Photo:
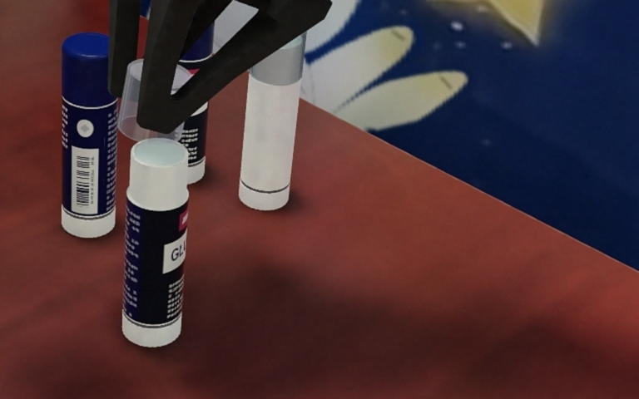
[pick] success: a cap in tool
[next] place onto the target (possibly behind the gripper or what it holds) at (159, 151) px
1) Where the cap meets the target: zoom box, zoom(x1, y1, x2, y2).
zoom(60, 80, 190, 210)
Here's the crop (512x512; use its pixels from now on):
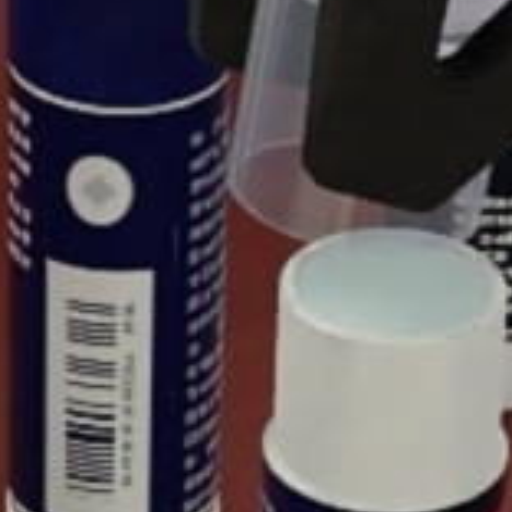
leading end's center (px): (353, 197)
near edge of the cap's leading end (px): (351, 253)
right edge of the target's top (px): (508, 288)
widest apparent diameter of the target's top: 227 px
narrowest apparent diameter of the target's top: 115 px
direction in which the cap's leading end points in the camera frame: [-0.23, 0.86, 0.45]
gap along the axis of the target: 10.5 mm
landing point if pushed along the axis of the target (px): (349, 288)
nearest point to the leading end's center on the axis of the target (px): (398, 191)

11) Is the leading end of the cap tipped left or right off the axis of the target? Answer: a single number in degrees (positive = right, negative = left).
-8

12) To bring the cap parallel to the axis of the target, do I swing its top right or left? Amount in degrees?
left, 8°

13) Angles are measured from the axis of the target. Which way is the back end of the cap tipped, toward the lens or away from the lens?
Away from the lens

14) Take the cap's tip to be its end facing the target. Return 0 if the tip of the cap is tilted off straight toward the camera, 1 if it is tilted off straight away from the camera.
0

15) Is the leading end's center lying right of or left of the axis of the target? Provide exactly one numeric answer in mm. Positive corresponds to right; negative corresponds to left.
-4.3
